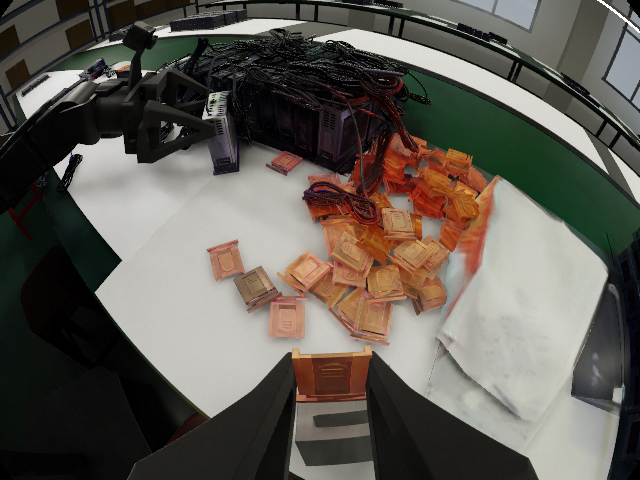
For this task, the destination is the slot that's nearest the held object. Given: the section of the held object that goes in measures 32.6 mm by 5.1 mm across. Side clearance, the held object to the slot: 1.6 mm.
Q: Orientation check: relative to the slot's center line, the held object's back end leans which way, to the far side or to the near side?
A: near side
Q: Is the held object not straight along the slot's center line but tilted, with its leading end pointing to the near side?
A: no
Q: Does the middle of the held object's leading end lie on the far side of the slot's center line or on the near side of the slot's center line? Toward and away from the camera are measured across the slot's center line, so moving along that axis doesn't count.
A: far side
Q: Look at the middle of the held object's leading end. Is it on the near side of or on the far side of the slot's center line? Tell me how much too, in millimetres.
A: far side, 2 mm
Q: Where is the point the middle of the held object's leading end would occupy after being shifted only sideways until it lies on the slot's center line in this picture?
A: [347, 400]
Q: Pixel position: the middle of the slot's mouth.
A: [349, 418]
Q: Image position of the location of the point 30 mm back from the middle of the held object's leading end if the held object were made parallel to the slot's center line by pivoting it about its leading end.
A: [324, 353]
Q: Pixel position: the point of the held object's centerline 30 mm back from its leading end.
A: [332, 362]
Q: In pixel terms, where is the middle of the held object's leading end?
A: [332, 398]
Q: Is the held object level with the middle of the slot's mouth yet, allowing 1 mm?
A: no
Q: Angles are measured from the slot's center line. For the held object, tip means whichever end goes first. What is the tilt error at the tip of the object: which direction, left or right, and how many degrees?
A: Left, 5°
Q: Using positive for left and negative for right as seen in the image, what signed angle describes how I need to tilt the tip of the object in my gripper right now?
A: -5°
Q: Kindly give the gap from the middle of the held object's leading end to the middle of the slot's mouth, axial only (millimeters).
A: 16 mm
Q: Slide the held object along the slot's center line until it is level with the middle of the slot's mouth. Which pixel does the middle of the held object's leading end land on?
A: [335, 416]
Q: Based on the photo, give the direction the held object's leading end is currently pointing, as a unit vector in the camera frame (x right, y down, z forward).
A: [0.04, 0.88, 0.47]
